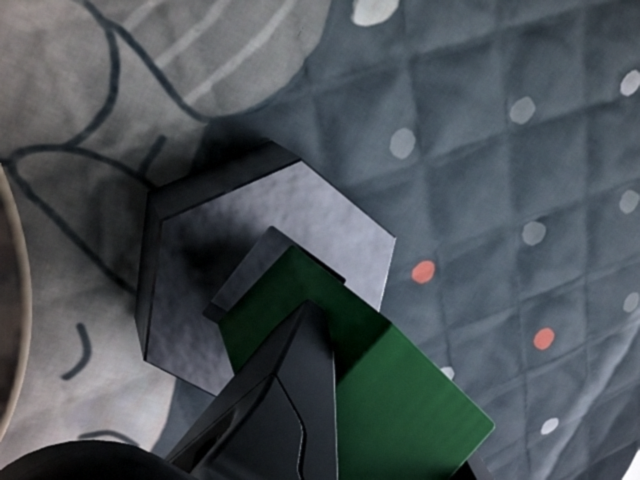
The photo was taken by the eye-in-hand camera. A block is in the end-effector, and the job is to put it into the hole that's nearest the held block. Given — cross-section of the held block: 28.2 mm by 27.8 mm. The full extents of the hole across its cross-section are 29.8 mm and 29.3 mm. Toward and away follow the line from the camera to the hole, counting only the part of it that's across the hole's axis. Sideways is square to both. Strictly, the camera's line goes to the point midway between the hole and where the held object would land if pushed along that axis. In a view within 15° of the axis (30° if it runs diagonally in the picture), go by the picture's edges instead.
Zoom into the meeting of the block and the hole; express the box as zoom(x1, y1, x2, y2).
zoom(70, 110, 440, 480)
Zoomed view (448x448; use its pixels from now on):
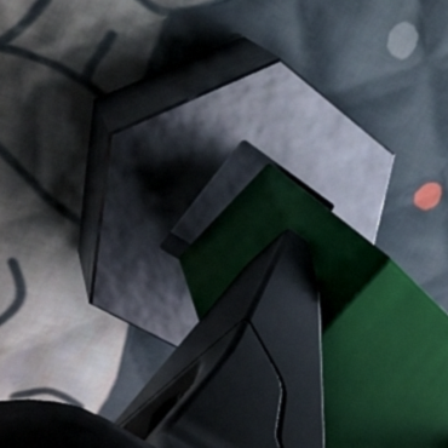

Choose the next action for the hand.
Tilt the block's back end 12 degrees away from the viewer, pivoting on its leading end. Roll it 7 degrees anticlockwise, as seen from its back end. Move the block 3.8 mm toward the viewer. Then guide it straight in.

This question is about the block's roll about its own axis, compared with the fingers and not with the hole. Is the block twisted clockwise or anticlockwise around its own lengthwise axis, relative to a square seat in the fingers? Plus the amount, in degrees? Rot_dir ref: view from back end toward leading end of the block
6 degrees clockwise

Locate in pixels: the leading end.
x=267, y=250

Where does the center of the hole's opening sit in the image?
x=250, y=225

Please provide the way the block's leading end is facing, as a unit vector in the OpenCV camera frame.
[-0.26, -0.17, 0.95]

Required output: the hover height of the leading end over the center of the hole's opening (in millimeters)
6.3

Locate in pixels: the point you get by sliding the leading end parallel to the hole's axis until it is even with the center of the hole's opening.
x=258, y=237

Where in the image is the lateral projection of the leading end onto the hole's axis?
x=259, y=237
